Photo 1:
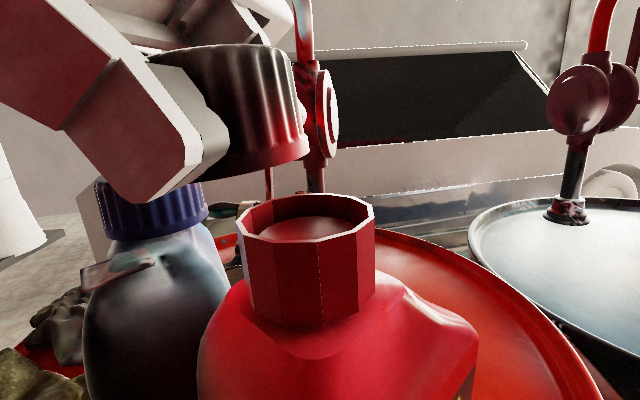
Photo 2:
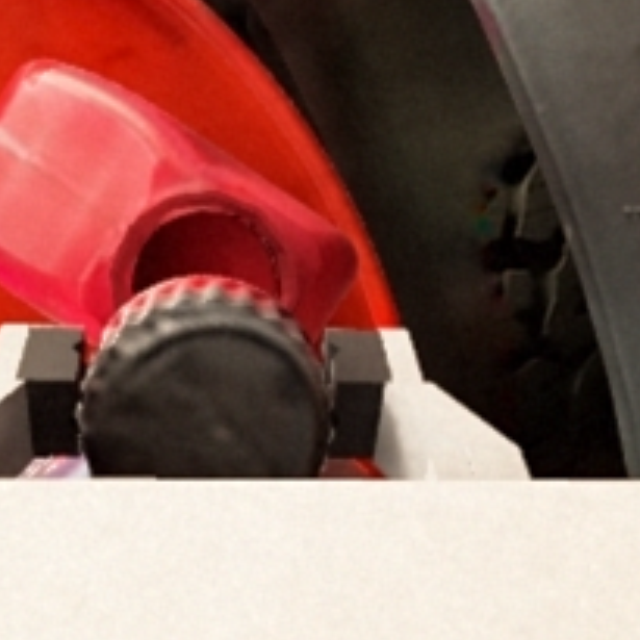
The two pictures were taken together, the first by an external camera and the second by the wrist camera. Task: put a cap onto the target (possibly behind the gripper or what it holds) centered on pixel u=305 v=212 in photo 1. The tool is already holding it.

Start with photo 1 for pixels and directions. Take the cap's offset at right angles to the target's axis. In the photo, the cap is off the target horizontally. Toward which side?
The left side
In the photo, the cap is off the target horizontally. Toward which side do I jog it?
The right side
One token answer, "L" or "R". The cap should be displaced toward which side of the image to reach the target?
R
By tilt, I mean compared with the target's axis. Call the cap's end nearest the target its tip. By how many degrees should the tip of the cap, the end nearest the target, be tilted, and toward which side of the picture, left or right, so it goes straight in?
5° to the left
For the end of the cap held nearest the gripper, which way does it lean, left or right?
left
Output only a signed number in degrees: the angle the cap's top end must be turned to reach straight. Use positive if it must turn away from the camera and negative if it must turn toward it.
-2
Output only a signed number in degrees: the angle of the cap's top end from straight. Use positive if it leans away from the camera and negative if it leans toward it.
2
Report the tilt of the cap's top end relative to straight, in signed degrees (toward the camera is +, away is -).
-2°
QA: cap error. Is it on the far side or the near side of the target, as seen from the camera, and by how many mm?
Far side, 7.9 mm
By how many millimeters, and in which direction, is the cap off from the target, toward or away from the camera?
7.9 mm away from the camera
